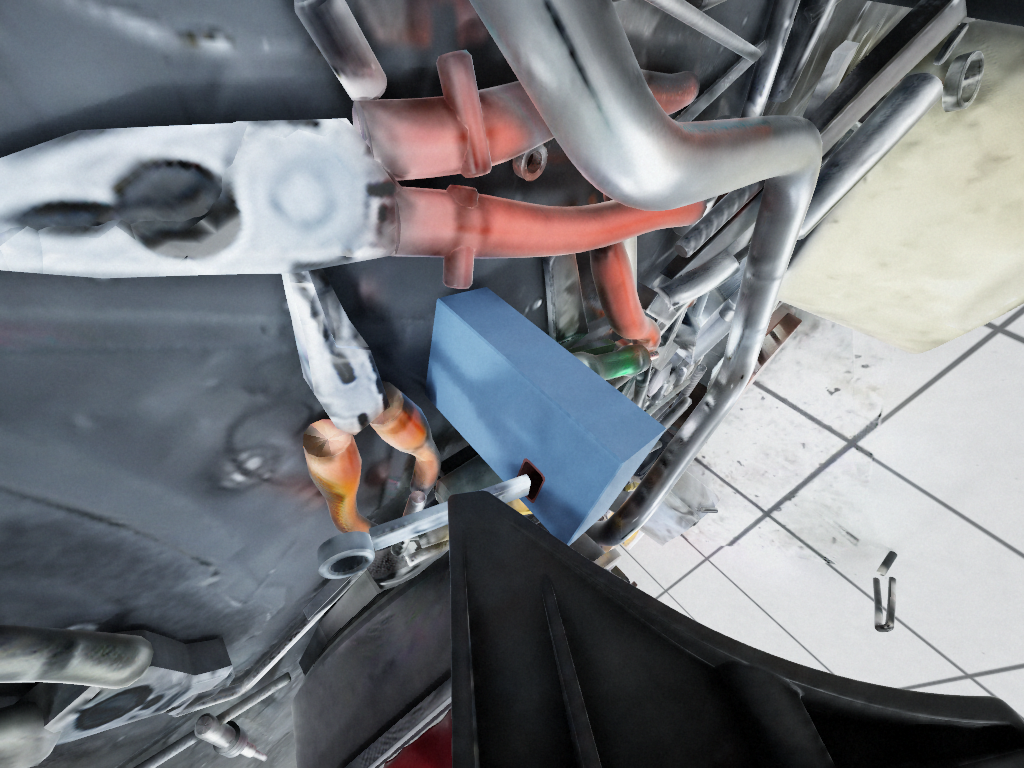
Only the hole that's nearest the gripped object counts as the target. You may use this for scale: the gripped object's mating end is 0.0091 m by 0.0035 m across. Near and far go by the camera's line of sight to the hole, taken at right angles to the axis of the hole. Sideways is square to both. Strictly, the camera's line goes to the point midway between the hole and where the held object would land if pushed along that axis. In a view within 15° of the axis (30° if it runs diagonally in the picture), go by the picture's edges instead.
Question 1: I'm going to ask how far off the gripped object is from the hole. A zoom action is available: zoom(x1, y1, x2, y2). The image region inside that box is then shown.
zoom(490, 420, 620, 550)
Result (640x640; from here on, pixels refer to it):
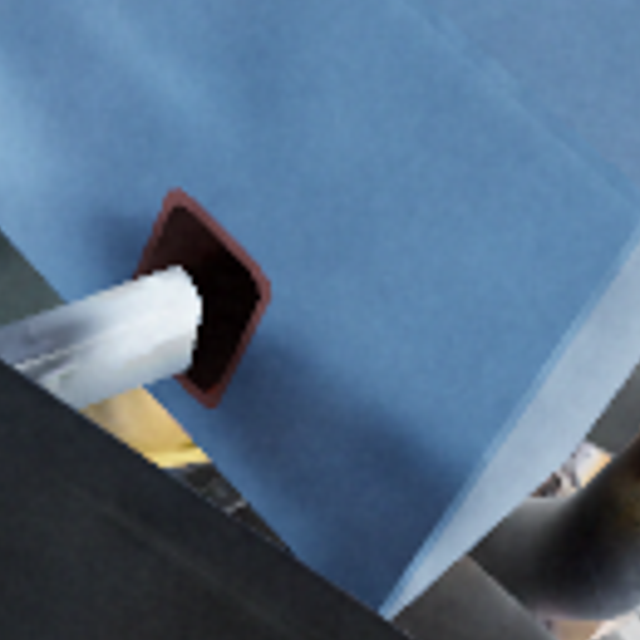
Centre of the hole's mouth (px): (193, 300)
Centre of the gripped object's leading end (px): (183, 318)
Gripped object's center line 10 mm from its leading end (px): (48, 366)
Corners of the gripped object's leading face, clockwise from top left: (178, 260), (201, 302), (188, 373), (166, 332)
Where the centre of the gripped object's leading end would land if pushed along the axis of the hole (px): (250, 273)
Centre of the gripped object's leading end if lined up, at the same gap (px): (128, 344)

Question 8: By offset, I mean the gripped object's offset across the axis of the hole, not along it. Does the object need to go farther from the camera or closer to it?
Farther from the camera, by 7.9 mm.

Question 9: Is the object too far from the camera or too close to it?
Too close to the camera, by 7.9 mm.

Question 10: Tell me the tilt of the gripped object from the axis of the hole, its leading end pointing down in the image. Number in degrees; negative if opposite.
13

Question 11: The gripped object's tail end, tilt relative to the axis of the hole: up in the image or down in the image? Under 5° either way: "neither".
Up

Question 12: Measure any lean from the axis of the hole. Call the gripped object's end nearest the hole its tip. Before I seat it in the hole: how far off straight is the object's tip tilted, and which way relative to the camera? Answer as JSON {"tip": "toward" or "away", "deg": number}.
{"tip": "toward", "deg": 16}

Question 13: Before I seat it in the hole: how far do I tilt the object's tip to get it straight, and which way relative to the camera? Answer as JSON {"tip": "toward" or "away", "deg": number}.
{"tip": "away", "deg": 16}

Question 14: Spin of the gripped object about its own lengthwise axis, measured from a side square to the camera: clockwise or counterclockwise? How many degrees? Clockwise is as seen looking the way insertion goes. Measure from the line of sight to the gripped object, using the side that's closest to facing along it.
Counterclockwise, 28°
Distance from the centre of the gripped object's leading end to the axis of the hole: 7.9 mm
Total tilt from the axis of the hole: 20°
